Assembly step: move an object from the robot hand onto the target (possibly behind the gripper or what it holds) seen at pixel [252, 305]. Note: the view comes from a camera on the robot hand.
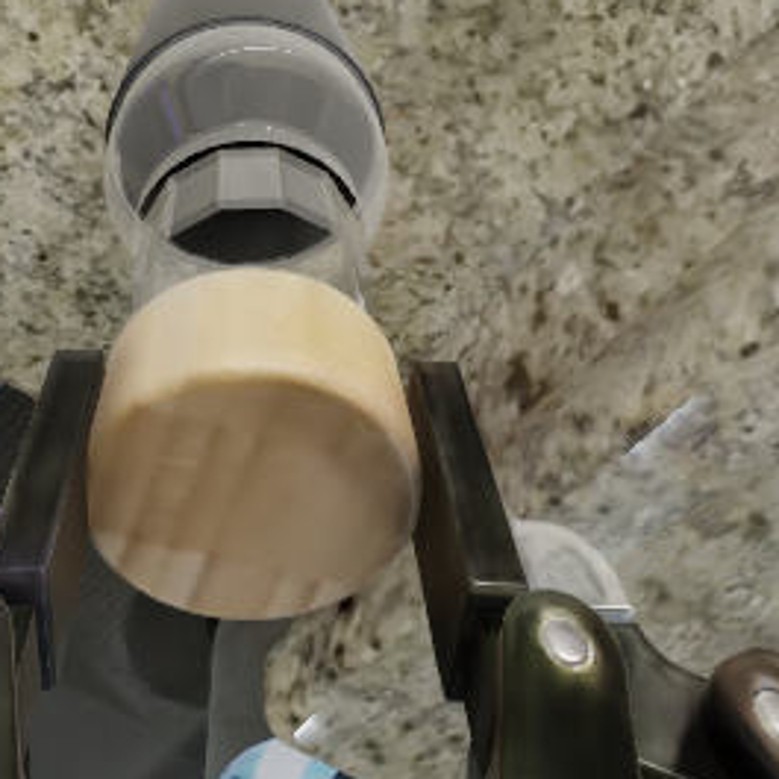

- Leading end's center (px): (251, 390)
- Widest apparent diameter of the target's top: 242 px
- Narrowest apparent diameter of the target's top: 203 px
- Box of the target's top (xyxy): [131, 198, 373, 401]
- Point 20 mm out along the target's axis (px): (255, 384)
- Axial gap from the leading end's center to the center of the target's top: 9.3 mm
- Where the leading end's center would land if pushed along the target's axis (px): (250, 353)
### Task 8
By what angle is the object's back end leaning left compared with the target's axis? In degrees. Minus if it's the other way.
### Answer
1
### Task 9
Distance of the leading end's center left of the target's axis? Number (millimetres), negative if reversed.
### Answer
0.7
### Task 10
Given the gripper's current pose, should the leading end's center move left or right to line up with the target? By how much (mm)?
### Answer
Right, 0.7 mm
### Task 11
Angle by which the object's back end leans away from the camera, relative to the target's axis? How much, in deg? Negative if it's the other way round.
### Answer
1
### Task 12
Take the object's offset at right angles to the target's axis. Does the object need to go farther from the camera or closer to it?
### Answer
Closer to the camera, by 10.3 mm.
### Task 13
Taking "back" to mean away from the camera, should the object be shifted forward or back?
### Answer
forward
